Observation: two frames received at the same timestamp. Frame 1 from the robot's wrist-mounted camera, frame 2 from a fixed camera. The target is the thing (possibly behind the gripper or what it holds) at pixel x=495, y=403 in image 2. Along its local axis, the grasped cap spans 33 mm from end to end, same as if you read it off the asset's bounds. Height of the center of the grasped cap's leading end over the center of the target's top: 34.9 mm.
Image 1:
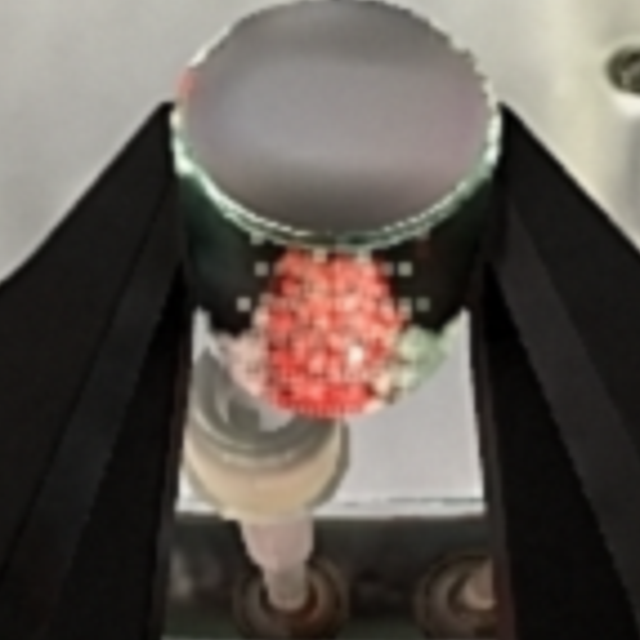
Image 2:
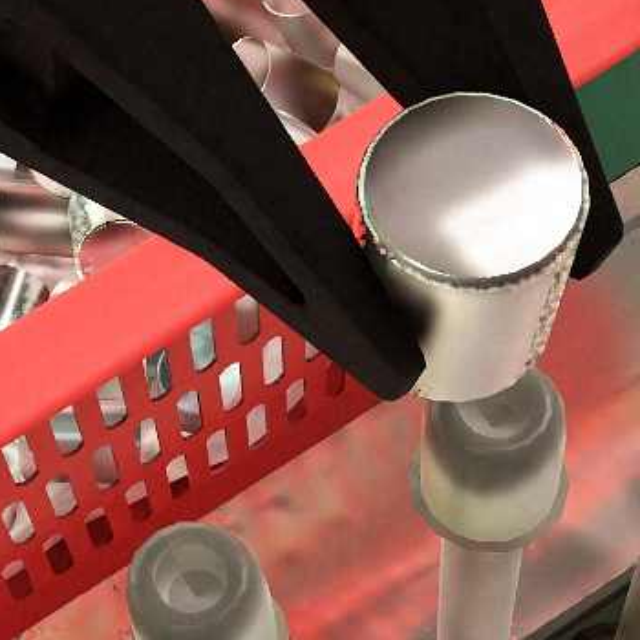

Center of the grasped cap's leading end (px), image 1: (330, 300)
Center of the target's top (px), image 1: (256, 394)
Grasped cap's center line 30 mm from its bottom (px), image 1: (335, 124)
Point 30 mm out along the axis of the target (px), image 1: (245, 313)
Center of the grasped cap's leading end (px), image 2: (448, 309)
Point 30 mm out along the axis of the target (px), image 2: (502, 295)
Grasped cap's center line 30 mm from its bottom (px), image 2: (471, 193)
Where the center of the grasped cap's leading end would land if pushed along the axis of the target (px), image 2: (446, 433)
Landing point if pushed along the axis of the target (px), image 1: (326, 397)
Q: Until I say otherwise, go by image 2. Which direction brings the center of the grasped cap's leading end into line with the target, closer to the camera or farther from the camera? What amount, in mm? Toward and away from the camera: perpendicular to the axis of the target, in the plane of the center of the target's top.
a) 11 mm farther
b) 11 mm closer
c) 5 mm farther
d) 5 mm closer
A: c
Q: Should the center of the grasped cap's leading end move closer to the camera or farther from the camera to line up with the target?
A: Farther
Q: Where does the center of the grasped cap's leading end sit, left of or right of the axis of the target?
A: Left
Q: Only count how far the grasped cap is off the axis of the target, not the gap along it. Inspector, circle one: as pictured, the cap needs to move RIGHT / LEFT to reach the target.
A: Right
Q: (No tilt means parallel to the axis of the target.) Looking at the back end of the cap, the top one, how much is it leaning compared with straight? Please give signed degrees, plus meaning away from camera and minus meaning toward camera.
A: -5°
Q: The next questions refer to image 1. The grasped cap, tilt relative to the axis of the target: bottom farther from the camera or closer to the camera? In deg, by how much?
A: Closer, 7 deg
